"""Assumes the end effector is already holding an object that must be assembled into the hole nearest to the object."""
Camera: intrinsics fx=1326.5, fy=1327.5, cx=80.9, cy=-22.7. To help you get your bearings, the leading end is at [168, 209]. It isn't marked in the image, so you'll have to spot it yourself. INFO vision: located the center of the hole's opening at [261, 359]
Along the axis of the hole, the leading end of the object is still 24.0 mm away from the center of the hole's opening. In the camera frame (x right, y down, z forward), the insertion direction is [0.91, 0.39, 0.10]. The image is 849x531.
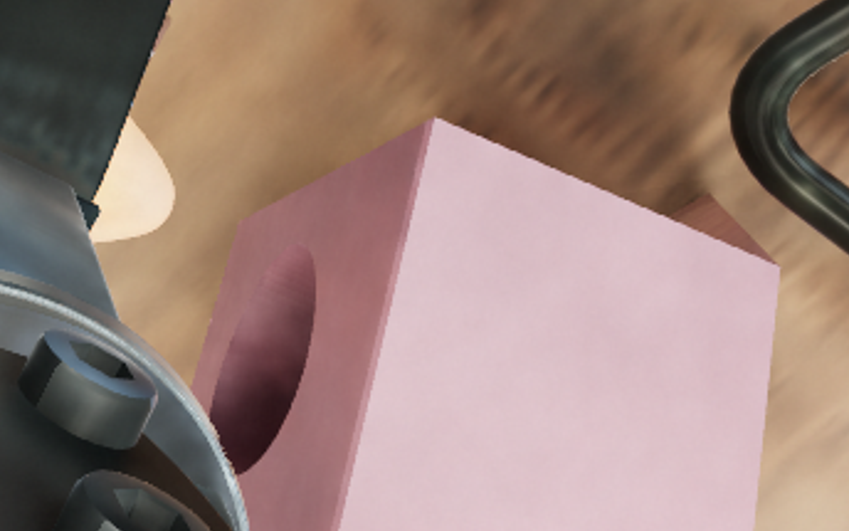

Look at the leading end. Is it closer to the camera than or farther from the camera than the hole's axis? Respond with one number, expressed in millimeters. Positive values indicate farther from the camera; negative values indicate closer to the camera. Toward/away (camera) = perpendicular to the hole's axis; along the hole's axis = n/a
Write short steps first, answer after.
Leading end at [168, 209], hole at [261, 359]
Gap along the axis ≈ 24.0 mm
Pushed straight in, it lands at [325, 274]
Its miss has a component of 30.8 px closer to the camera
Scale that way ≈ 2.38 px/mm
Offset = 30.8 / 2.38 = 12.9 mm
Final answer: -12.9

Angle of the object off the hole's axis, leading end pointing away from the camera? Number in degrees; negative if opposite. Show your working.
If it were straight, the object would be seen about 77° from end-on
It's seen about 69° from end-on
Its back end leans 77 - 69 = 8° closer to the camera, so its leading end points farther from the camera
Final answer: 8
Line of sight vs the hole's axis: 71°
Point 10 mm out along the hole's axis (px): [199, 334]
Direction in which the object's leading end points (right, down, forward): [0.88, 0.42, 0.24]
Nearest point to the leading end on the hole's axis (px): [112, 299]
